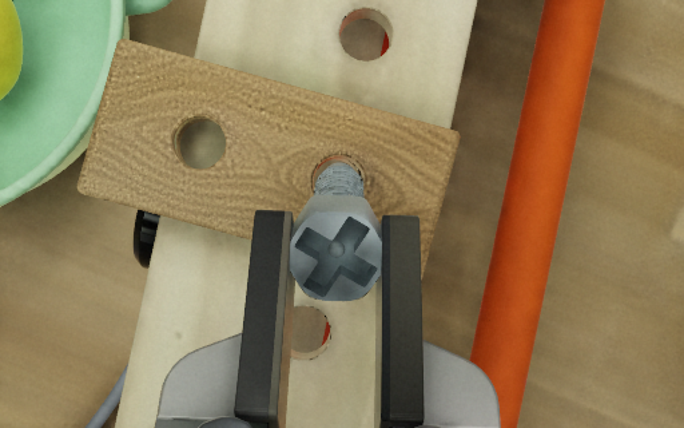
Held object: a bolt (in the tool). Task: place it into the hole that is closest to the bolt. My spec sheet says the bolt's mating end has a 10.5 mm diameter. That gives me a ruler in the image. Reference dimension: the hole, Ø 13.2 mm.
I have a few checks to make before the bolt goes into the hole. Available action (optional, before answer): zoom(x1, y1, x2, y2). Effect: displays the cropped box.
zoom(260, 100, 400, 240)
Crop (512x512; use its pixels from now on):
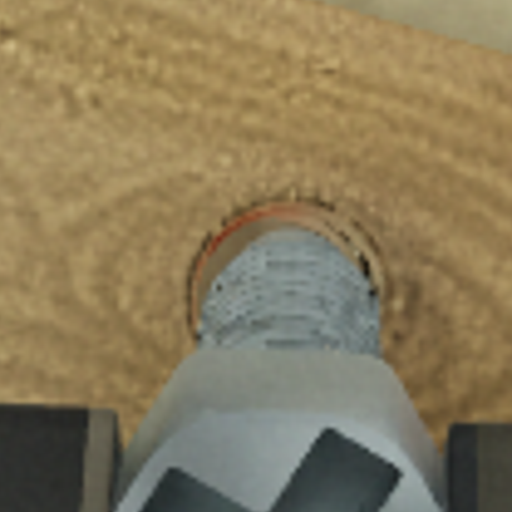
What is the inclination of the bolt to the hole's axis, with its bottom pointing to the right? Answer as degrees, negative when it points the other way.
2
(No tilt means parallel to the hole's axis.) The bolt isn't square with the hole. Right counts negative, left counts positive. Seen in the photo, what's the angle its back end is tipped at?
2°
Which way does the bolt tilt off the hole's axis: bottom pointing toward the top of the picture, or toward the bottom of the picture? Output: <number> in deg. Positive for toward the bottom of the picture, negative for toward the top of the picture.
-19
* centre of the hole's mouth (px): [289, 299]
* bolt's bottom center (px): [292, 288]
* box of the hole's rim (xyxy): [192, 201, 386, 396]
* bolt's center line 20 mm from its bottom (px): [288, 379]
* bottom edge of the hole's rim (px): [289, 398]
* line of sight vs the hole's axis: 3°
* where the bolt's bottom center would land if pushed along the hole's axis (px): [290, 294]
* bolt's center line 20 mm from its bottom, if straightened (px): [297, 268]
